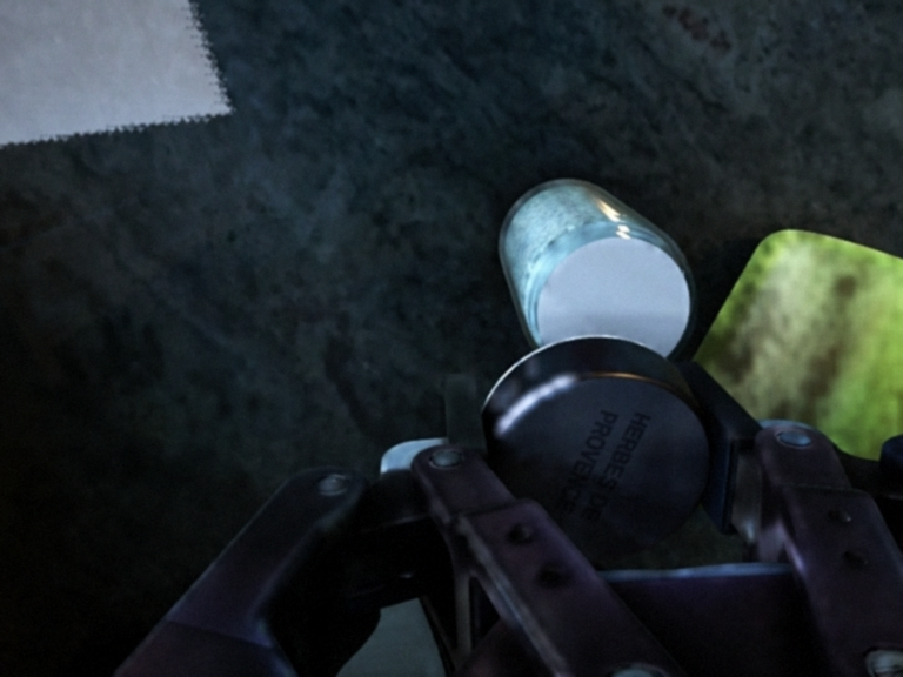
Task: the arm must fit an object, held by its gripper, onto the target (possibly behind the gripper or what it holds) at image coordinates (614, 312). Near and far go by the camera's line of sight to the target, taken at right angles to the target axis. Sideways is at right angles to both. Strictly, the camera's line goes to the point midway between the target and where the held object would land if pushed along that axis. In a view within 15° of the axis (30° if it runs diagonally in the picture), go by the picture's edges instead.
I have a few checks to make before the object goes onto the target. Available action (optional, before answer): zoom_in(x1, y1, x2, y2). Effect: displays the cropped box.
zoom_in(320, 140, 830, 650)
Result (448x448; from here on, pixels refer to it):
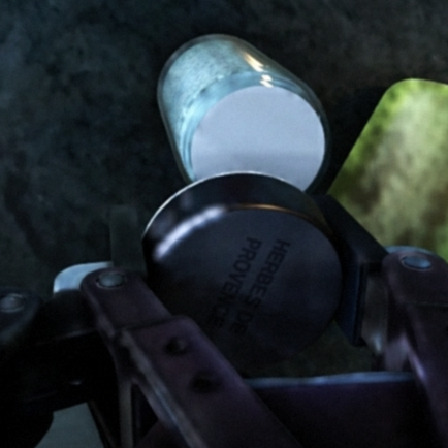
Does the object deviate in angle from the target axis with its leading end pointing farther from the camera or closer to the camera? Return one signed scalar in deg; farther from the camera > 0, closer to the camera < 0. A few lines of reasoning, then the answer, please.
If it were straight, the object would be seen about 28° from end-on
It's seen about 34° from end-on
Its rear end leans 34 - 28 = 6° farther from the camera, so its leading end points closer to the camera
=> -6
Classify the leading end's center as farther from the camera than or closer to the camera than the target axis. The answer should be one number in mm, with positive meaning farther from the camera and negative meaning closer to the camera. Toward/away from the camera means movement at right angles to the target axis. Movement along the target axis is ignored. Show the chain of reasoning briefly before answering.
Leading end at (232, 257), target at (258, 151)
Gap along the axis ≈ 31.3 mm
Pushed straight on, it lands at (212, 208)
Its miss has a component of 26.8 px farther from the camera
Scale that way ≈ 3.38 px/mm
Offset = 26.8 / 3.38 = 7.9 mm
=> +7.9
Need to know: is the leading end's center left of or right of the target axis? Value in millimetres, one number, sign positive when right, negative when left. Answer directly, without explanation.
-18.6
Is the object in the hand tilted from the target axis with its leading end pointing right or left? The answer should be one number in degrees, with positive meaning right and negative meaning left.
+3
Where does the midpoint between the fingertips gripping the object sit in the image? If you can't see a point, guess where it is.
(218, 232)
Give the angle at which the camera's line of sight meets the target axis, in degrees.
21 degrees
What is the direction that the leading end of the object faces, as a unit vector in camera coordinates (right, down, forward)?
[-0.02, -0.43, 0.90]
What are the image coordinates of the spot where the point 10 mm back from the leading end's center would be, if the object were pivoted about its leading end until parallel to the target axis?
(241, 277)
